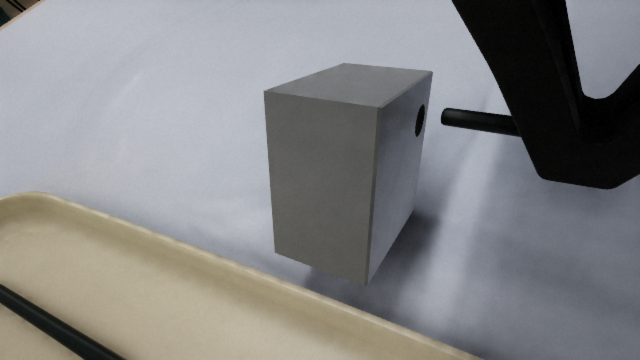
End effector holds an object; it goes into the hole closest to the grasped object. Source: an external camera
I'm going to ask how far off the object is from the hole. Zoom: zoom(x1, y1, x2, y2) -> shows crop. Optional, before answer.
zoom(390, 50, 520, 180)
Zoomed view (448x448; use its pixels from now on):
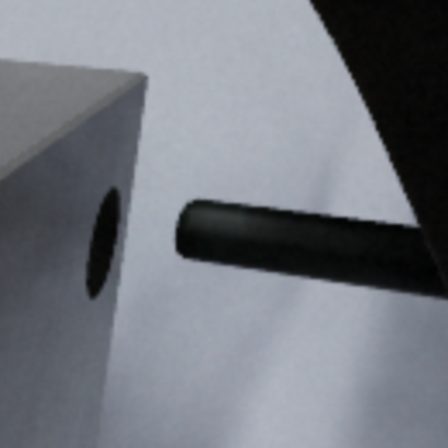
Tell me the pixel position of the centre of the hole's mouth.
[103, 243]
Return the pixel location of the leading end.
[178, 227]
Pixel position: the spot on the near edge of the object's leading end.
[173, 226]
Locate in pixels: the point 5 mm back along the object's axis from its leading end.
[251, 237]
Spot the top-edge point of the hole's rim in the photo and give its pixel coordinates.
[115, 186]
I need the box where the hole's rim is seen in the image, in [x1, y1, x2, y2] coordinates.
[86, 187, 119, 299]
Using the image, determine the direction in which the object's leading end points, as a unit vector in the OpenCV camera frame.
[-0.87, -0.22, 0.44]
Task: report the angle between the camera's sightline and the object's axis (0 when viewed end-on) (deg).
80 deg
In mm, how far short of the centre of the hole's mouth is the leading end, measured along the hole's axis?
5.4 mm
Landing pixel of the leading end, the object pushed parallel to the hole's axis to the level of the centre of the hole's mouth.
[104, 216]
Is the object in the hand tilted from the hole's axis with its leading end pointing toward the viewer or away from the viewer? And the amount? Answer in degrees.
away, 1 deg
